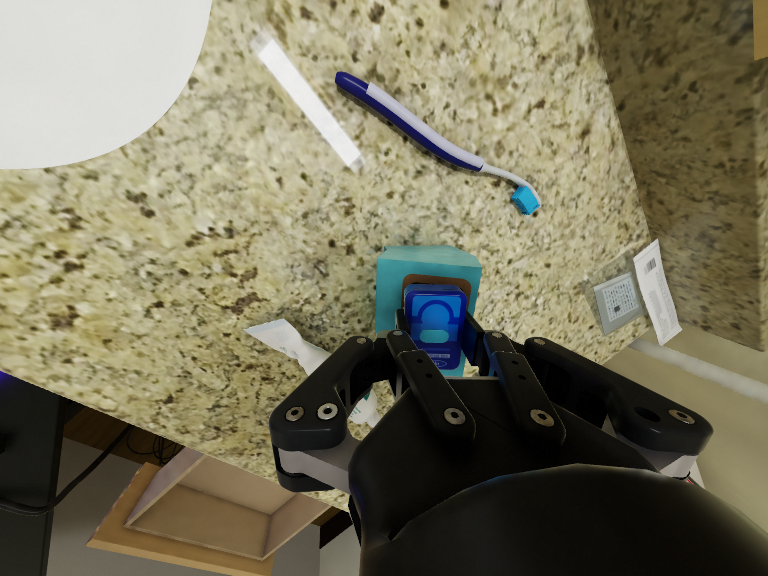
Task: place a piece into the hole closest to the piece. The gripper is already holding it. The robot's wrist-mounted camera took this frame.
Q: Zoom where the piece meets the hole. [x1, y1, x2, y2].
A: [390, 240, 520, 370]
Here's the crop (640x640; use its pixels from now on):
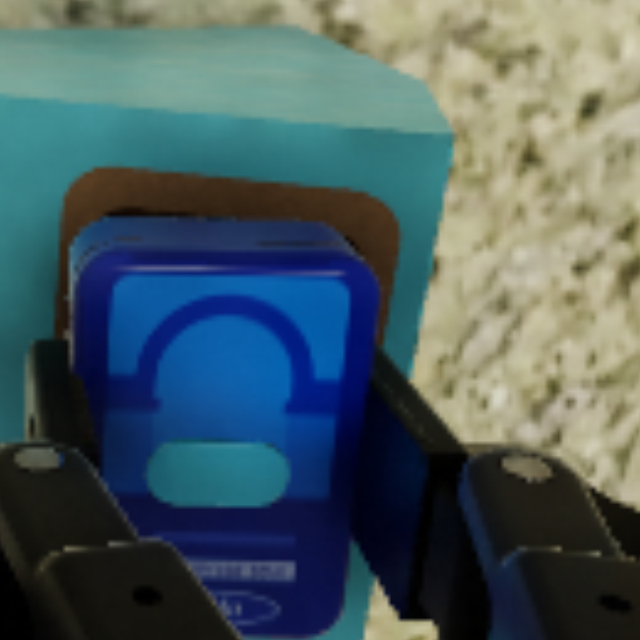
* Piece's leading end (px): [196, 399]
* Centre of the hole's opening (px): [206, 394]
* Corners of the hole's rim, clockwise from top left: [90, 203], [370, 233], [315, 573], [66, 532]
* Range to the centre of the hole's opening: 18.3 cm
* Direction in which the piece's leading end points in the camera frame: [0.04, -0.29, 0.96]
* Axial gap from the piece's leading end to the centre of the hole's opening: 7.2 mm
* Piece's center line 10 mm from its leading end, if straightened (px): [192, 433]
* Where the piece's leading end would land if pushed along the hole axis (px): [198, 377]
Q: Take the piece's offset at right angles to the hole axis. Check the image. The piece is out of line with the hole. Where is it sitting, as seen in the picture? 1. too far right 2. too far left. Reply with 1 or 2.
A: 2
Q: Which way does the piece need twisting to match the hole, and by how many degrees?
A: Clockwise, 2°
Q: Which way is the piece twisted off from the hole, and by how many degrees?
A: Counterclockwise, 2°
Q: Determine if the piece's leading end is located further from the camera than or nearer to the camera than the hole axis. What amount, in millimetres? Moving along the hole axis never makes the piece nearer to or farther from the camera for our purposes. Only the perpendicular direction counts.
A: 2.6 mm nearer
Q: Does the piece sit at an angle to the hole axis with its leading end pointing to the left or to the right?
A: Left
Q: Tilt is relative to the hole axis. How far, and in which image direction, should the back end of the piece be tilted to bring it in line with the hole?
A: 11° to the left
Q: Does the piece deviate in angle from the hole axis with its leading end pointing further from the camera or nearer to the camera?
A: Further
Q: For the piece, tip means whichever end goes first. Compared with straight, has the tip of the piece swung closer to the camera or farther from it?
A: farther
